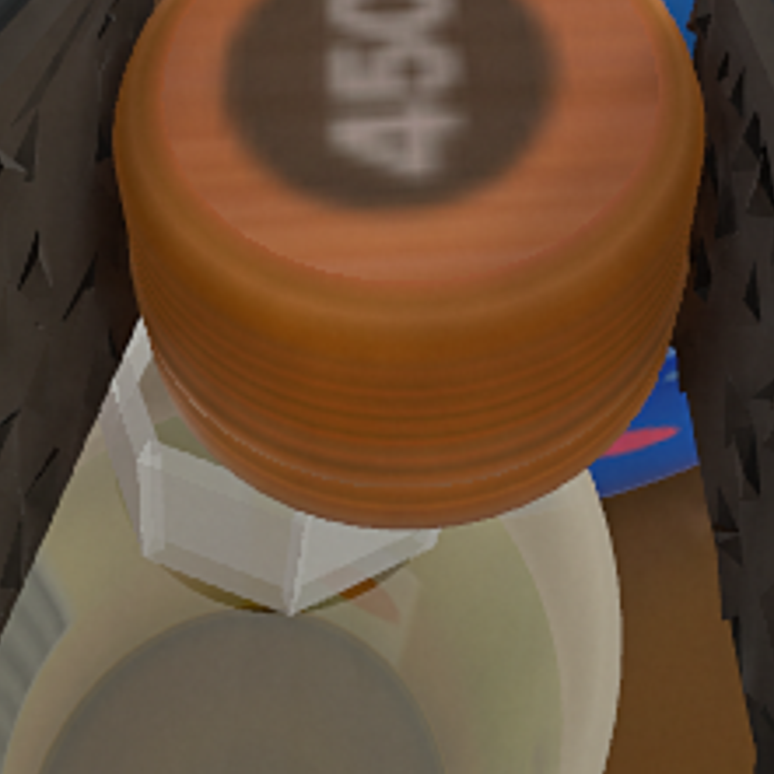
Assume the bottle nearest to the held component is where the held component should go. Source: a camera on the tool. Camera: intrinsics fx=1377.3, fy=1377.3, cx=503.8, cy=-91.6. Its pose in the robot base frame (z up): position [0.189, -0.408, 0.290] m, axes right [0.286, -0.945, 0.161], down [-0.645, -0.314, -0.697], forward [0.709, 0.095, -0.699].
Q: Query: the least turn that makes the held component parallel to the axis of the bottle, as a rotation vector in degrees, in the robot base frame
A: [8, -1, 0]

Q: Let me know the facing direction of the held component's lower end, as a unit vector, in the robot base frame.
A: [-0.01, -0.13, -0.99]

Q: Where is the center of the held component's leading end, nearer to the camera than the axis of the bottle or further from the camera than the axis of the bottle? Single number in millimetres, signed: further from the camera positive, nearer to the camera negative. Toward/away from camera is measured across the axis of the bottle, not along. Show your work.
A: Lower end at (414, 272), bottle at (306, 308)
Gap along the axis ≈ 5.1 mm
Pushed straight on, it lands at (405, 312)
Its miss has a component of 10.5 px further from the camera
Scale that way ≈ 14.49 px/mm
Offset = 10.5 / 14.49 = 0.7 mm
Answer: 0.7

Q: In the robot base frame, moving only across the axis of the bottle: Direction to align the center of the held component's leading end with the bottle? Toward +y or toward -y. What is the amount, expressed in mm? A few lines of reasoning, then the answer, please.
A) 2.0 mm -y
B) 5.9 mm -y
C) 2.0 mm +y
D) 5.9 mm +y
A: Move to the right ≈ -6.2 mm, along [0.21, -0.98, 0.00]
Move further from the camera ≈ -0.7 mm, along [0.98, 0.21, 0.00]
y: -6.2 × -0.98 + -0.7 × 0.21 = 5.9 mm
Answer: D

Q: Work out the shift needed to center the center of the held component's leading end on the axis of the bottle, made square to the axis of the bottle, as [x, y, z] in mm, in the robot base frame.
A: [-2.0, 5.9, 0.0]

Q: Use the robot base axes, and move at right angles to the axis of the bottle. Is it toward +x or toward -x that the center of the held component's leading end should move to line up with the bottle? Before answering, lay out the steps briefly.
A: Move to the right ≈ -6.2 mm, along [0.21, -0.98, 0.00]
Move further from the camera ≈ -0.7 mm, along [0.98, 0.21, 0.00]
x: -6.2 × 0.21 + -0.7 × 0.98 = -2.0 mm
Answer: -x

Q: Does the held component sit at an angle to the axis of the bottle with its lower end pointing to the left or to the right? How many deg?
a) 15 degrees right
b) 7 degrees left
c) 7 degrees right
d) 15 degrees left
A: c

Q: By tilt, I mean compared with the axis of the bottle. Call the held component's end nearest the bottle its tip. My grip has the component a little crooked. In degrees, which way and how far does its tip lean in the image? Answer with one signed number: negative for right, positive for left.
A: -7°

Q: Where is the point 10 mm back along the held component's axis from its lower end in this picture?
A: (413, 171)

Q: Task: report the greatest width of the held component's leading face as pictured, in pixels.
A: 527 px

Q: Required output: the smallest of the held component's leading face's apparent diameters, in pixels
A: 458 px

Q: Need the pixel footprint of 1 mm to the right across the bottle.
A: 15.9

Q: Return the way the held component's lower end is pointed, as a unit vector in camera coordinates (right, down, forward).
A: [-0.04, 0.74, 0.67]
